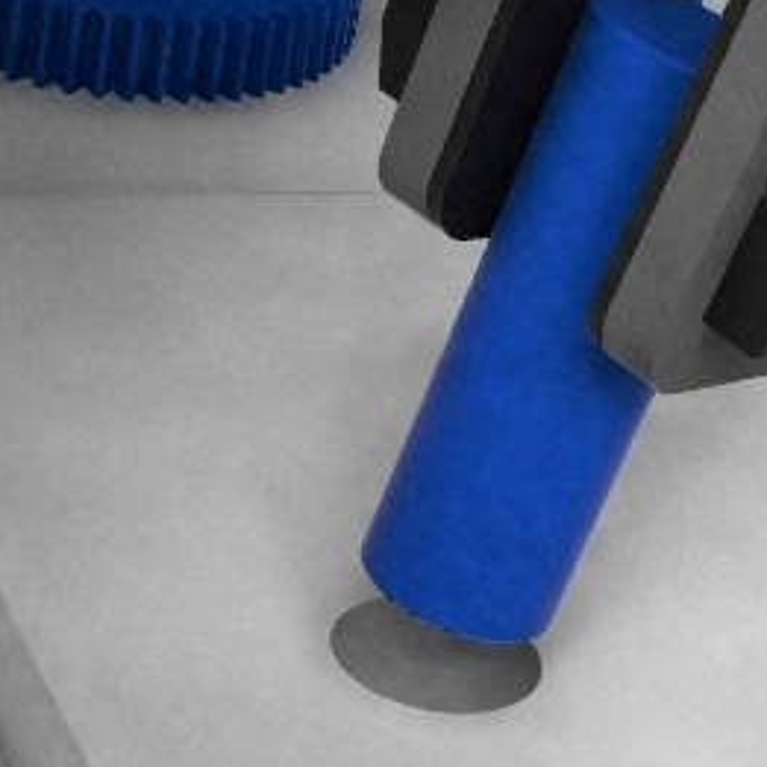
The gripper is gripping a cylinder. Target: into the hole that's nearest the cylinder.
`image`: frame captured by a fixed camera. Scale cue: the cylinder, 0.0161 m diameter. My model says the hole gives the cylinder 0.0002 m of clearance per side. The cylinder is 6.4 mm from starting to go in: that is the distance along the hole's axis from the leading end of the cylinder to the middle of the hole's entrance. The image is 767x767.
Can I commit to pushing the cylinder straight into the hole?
No. Tilt the cylinder's upper end 10° left and 4° to the near side, pivoting on its bottom. Then slide it straight in.

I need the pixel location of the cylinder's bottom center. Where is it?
(455, 587)

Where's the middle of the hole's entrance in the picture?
(437, 651)

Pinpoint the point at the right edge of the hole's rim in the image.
(541, 672)

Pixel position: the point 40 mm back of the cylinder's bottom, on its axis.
(647, 144)

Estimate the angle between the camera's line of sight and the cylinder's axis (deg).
63°

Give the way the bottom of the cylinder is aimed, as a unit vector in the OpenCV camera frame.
[-0.41, 0.83, 0.38]

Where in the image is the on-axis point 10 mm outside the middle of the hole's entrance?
(459, 545)

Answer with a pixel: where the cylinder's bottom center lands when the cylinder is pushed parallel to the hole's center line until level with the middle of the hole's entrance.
(441, 654)
